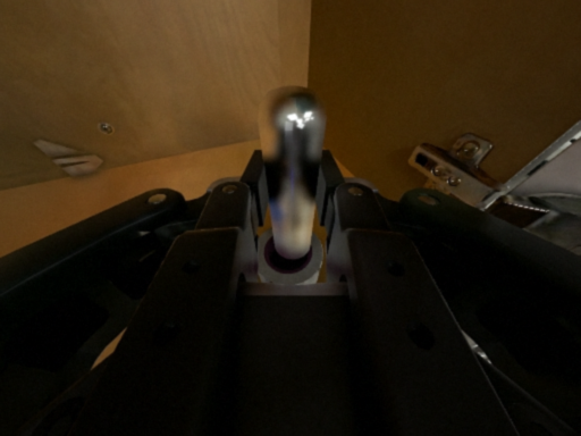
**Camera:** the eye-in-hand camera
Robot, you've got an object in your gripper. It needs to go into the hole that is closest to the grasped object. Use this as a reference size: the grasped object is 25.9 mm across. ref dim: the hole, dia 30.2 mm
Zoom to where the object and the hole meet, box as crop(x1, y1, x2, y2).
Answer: crop(200, 110, 390, 300)
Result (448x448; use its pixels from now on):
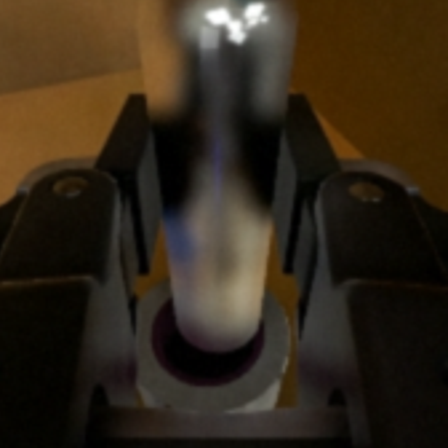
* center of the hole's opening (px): (207, 331)
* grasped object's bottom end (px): (217, 317)
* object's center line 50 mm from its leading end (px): (217, 189)
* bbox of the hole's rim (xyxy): [159, 290, 256, 378]
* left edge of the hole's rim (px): (158, 332)
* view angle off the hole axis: 29.0°
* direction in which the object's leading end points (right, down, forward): [0.01, 0.69, 0.73]
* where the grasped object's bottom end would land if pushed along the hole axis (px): (217, 319)
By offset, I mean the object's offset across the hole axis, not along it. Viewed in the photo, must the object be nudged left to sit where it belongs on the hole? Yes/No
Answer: Yes
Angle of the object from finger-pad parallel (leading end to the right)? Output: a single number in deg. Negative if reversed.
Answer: 0.6
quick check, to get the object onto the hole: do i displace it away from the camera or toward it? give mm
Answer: toward the camera, 4 mm
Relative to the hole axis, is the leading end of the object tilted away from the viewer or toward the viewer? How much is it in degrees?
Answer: toward, 3.7°
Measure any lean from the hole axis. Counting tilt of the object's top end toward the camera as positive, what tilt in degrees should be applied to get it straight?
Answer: 3.7°
